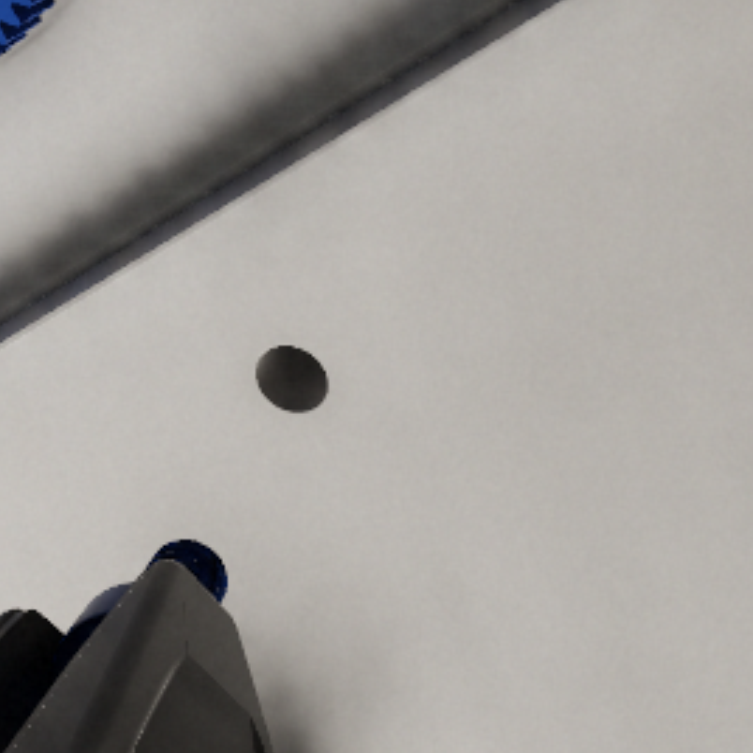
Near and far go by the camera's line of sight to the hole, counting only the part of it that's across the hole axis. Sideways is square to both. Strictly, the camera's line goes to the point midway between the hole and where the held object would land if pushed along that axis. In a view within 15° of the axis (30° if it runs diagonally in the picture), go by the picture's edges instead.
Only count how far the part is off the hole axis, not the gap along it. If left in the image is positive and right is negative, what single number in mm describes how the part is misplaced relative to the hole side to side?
-2 mm
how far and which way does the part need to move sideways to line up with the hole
2 mm left
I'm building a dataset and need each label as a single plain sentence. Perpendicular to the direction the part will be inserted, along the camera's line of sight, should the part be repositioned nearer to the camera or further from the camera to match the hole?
It should be repositioned nearer to the camera.
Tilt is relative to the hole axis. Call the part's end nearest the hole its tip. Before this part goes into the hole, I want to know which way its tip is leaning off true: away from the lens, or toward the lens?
Away from the lens
